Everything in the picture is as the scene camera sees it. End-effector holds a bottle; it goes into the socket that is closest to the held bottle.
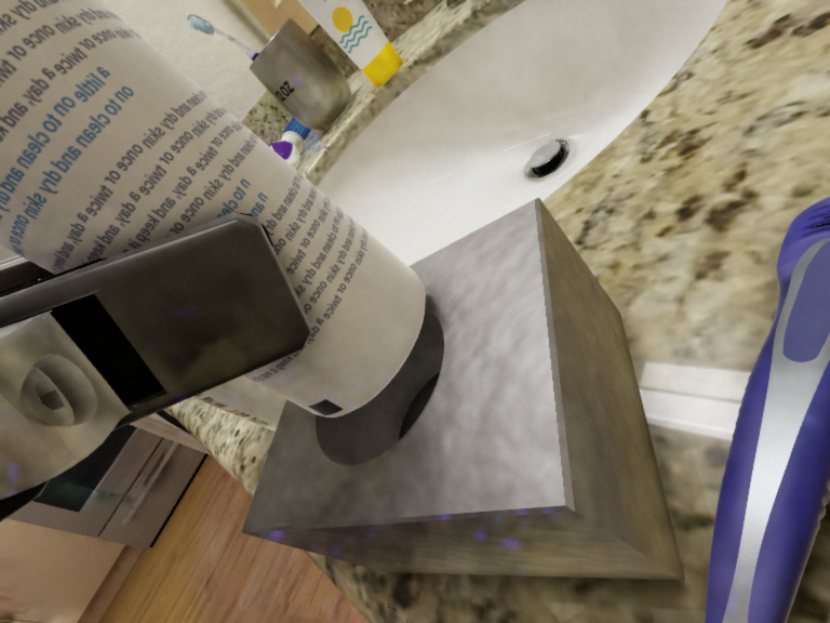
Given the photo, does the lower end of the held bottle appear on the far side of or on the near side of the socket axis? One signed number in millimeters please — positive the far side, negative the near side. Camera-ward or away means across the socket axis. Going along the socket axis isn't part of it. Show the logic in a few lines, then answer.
Leading end at (371,345), socket at (374,376)
Gap along the axis ≈ 2.7 mm
Pushed straight in, it lands at (380,351)
Its miss has a component of 9.5 px to the far side
Scale that way ≈ 2.45 px/mm
Offset = 9.5 / 2.45 = 3.9 mm
Answer: 3.9
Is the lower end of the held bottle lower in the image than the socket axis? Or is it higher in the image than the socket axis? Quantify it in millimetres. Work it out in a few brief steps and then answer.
Leading end at (371,345), socket at (374,376)
Gap along the axis ≈ 2.7 mm
Pushed straight in, it lands at (380,351)
Its miss has a component of 24.6 px toward the top of the picture
Scale that way ≈ 4.51 px/mm
Offset = 24.6 / 4.51 = 5.5 mm
Answer: Higher, 5.5 mm
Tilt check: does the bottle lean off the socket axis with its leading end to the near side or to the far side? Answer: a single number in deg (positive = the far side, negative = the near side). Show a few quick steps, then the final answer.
If it were straight, the bottle would be seen about 59° from end-on
It's seen about 64° from end-on
Its tail end leans 64 - 59 = 5° to the far side, so its leading end points to the near side
Answer: -5
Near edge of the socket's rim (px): (422,411)
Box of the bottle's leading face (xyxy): [321, 281, 430, 419]
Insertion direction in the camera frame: [0.65, 0.53, 0.55]
